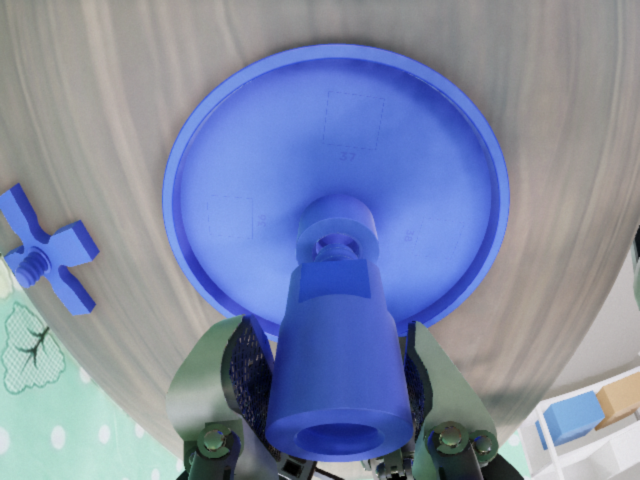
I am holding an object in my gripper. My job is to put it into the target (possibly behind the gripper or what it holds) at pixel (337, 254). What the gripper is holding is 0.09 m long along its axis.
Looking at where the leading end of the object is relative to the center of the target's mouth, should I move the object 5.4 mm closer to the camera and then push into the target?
No. That move goes the wrong way. Shift the object 5.4 mm farther from the camera. Then guide it straight in.

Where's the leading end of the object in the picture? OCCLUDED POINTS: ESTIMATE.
[336, 256]

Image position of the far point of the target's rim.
[337, 274]

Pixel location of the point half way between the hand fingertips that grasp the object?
[337, 332]

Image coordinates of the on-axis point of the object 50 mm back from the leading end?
[338, 337]

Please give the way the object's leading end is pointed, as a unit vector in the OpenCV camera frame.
[0.02, -0.55, 0.84]

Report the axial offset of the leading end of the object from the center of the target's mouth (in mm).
8.8 mm

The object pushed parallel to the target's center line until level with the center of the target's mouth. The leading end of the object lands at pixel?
[335, 246]

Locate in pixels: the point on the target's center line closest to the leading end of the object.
[337, 265]
